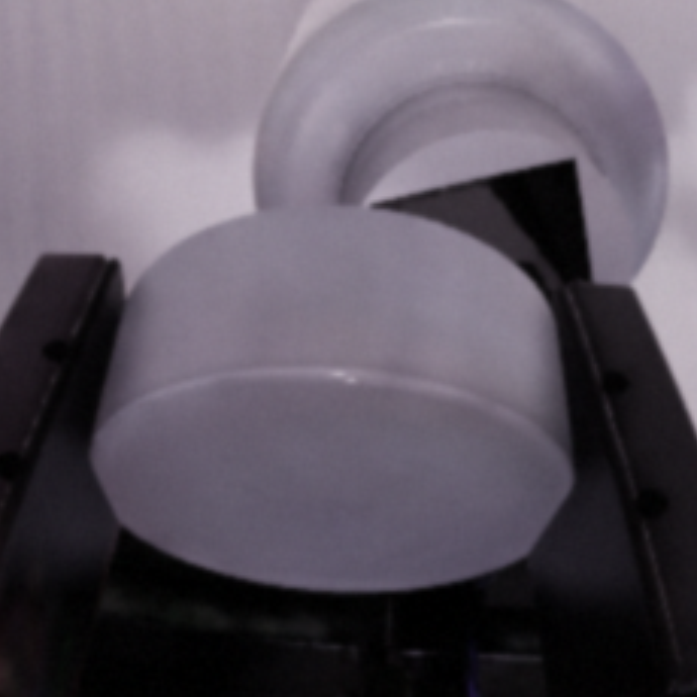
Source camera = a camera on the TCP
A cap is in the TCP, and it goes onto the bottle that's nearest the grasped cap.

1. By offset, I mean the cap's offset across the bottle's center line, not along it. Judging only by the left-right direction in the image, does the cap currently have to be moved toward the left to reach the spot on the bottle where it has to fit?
No
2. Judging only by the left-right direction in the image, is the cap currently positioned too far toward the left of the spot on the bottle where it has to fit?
Yes
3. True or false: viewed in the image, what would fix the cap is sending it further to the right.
True
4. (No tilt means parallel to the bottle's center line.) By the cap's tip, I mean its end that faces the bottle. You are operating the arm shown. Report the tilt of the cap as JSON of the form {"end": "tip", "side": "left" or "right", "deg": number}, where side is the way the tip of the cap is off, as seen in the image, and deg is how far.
{"end": "tip", "side": "right", "deg": 4}
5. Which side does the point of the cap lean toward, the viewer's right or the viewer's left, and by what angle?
The viewer's right, 4°
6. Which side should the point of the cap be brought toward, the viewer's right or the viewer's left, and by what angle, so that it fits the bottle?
The viewer's left, 4°
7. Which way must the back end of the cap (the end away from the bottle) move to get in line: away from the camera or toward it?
Toward it
